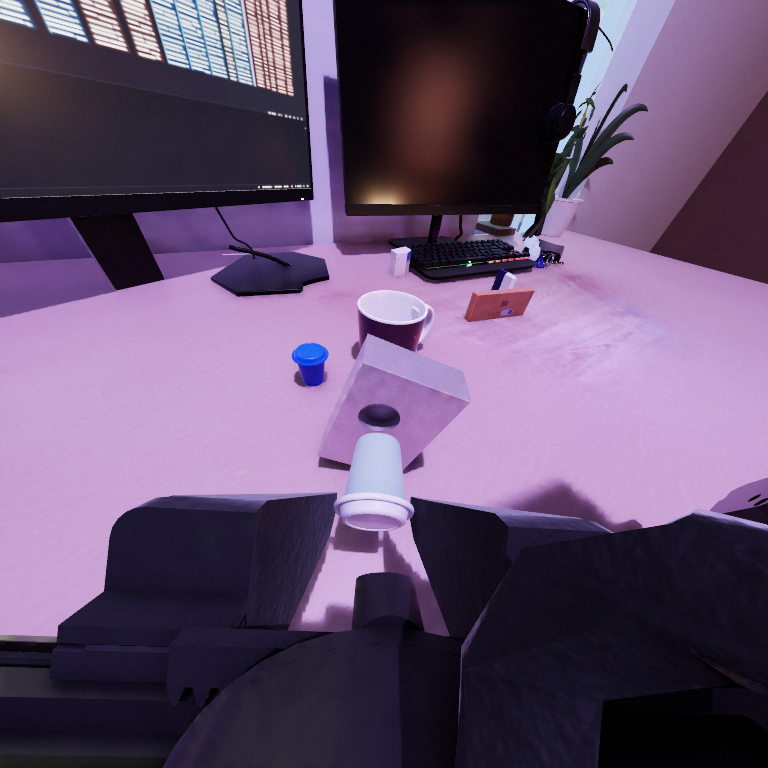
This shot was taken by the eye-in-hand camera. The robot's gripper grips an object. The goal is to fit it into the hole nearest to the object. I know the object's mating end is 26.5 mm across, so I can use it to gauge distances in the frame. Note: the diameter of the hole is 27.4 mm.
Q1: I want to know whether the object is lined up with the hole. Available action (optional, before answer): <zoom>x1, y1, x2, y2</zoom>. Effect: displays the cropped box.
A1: <zoom>290, 330, 520, 560</zoom>
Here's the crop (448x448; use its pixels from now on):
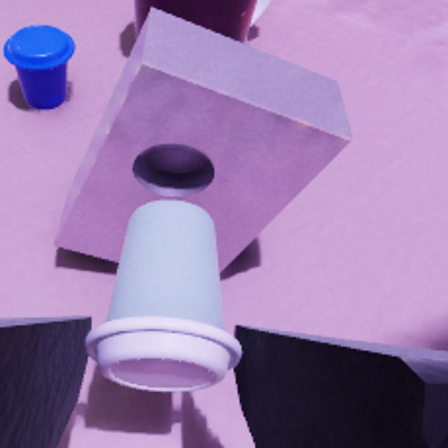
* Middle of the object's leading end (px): (172, 220)
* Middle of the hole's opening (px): (173, 171)
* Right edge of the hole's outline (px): (214, 175)
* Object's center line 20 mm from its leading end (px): (167, 286)
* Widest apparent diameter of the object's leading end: 83 px
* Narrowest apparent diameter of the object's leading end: 43 px
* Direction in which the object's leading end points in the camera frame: [0.05, -0.72, 0.69]
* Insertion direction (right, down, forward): [0.05, -0.67, 0.74]
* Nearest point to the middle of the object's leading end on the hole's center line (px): (168, 228)
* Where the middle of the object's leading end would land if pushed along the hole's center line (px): (176, 163)
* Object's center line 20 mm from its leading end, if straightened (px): (167, 284)
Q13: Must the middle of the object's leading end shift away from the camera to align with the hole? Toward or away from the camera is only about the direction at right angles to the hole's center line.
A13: Yes
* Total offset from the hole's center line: 4.5 mm
